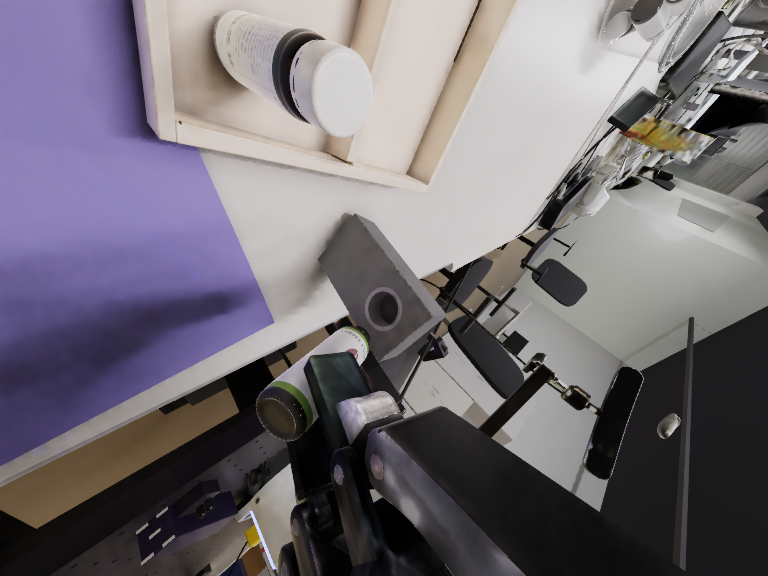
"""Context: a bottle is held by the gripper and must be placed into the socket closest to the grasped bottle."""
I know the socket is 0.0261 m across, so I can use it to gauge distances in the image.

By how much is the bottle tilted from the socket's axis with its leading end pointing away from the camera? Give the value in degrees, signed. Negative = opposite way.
9
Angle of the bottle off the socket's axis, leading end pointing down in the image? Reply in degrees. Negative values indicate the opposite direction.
-20
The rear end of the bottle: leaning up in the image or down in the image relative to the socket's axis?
Down
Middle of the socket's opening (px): [382, 308]
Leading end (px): [358, 337]
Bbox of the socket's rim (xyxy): [368, 291, 397, 326]
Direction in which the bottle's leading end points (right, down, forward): [0.35, -0.26, 0.90]
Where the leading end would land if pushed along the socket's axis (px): [383, 333]
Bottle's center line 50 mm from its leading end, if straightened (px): [291, 348]
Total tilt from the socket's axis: 22°
